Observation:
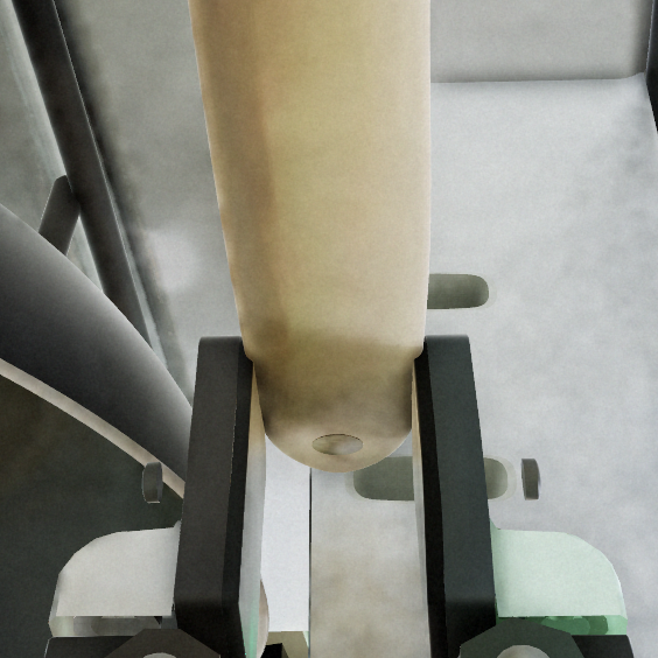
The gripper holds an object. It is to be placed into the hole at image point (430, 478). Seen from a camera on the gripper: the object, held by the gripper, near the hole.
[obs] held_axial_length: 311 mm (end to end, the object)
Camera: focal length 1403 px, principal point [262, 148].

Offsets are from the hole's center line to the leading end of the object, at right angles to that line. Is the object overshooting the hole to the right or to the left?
left

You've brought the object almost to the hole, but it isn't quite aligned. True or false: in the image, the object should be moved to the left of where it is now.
False

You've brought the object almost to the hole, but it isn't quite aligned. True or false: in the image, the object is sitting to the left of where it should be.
True

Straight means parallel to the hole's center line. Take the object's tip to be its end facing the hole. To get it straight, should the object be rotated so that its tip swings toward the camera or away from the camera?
Toward the camera

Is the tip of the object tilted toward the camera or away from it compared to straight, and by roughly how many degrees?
Away from the camera, 9°

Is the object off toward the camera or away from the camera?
toward the camera

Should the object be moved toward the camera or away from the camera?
away from the camera
